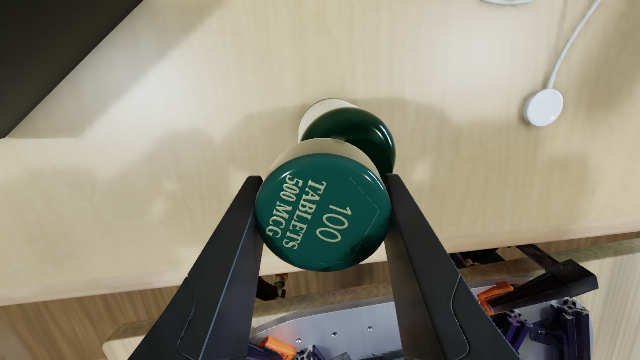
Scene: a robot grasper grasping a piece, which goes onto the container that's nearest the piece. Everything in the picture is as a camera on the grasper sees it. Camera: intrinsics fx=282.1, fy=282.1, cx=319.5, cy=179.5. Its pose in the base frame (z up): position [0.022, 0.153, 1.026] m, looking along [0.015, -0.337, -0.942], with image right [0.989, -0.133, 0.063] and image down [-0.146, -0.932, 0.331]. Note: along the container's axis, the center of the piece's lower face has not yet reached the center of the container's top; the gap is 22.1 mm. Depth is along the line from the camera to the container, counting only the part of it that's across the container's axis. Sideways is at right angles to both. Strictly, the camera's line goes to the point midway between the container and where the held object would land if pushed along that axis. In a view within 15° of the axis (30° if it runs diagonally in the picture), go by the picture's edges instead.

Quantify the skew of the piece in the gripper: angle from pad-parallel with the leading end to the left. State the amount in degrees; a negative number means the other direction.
0
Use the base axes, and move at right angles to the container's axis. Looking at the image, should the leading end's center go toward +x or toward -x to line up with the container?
+x
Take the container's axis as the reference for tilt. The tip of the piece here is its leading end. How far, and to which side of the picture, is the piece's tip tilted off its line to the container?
7° to the right
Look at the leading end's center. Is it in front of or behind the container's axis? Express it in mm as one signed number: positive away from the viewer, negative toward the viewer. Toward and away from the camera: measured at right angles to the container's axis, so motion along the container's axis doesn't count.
-6.5
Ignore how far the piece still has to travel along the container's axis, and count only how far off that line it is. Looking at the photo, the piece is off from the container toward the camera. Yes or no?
Yes
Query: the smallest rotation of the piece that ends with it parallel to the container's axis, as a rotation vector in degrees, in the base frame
[-4, 6, 0]
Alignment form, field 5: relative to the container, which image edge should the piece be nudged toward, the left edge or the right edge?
Right edge
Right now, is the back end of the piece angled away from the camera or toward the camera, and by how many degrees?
Away from the camera, 3 degrees
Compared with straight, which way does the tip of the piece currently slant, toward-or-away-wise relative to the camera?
Toward the camera
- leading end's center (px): x=323, y=193
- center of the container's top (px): x=356, y=174
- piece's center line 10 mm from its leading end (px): x=322, y=207
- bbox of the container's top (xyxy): [319, 137, 392, 208]
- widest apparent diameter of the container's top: 74 px
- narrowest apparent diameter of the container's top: 68 px
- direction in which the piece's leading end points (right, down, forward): [0.03, -0.41, 0.91]
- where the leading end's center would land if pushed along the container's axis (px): x=319, y=173
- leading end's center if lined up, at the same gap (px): x=368, y=194
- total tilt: 7°
